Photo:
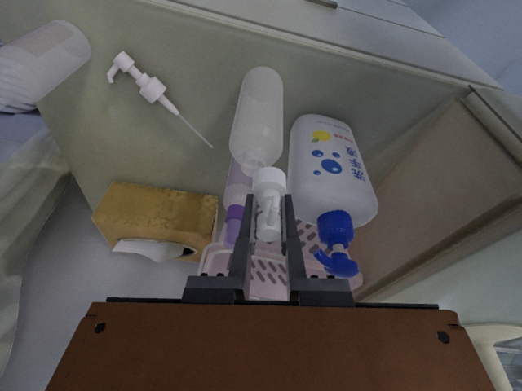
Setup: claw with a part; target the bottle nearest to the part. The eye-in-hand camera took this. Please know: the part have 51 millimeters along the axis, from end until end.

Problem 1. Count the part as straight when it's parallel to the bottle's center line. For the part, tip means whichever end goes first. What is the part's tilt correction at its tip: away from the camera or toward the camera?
The tip needs 2° toward the camera.

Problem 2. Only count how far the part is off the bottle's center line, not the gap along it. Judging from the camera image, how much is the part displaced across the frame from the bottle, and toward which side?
12.8 mm toward the right

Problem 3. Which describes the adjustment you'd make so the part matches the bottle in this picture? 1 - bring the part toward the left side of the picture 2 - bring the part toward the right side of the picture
1

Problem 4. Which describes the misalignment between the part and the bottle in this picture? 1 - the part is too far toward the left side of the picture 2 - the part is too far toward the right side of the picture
2

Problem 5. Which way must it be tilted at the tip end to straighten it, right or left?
right
